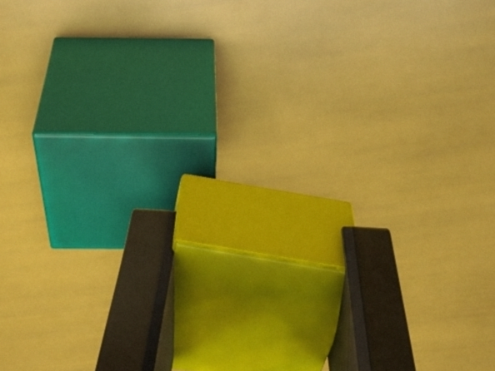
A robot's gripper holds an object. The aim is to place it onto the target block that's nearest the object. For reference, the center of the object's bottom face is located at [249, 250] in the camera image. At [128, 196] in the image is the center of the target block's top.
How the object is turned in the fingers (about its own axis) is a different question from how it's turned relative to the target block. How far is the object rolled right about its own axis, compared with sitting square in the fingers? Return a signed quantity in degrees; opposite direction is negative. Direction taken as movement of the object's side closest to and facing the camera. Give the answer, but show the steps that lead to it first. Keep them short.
Across its leading end, its midline runs from [169, 236] to [329, 263]
Square in the fingers, that would run from [168, 246] to [331, 254]
So it's rolled about 9° right
So: 9

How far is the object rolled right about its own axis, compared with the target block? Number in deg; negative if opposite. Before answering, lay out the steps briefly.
Across its leading end, its midline runs from [169, 236] to [329, 263]
Matched to the target block, that would run from [168, 246] to [331, 253]
So it's rolled about 9° right
So: 9

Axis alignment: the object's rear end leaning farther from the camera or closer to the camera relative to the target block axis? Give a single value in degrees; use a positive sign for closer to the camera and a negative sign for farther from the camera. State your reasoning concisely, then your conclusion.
If it were straight, the object would be seen about 49° from end-on
It's seen about 43° from end-on
Its rear end leans 49 - 43 = 6° closer to the camera, so its leading end points farther from the camera
So: 6

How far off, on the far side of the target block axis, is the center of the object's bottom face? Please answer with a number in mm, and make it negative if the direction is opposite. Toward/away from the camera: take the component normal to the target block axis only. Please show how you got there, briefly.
Leading end at [249, 250], target block at [128, 196]
Gap along the axis ≈ 12.3 mm
Pushed straight on, it lands at [246, 194]
Its miss has a component of 3.4 px closer to the camera
Scale that way ≈ 4.24 px/mm
Offset = 3.4 / 4.24 = 0.8 mm
So: -0.8

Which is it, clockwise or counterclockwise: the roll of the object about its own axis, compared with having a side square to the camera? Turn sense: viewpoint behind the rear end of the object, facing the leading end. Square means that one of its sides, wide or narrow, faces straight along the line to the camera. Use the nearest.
clockwise

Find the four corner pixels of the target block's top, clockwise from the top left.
[29, 133], [218, 134], [214, 251], [49, 251]

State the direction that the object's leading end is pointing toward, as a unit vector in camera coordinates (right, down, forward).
[0.04, -0.59, 0.81]

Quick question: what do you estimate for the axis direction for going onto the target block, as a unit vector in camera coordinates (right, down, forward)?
[-0.02, -0.67, 0.74]

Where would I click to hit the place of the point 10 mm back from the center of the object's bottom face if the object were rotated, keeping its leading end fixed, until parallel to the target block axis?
[253, 301]
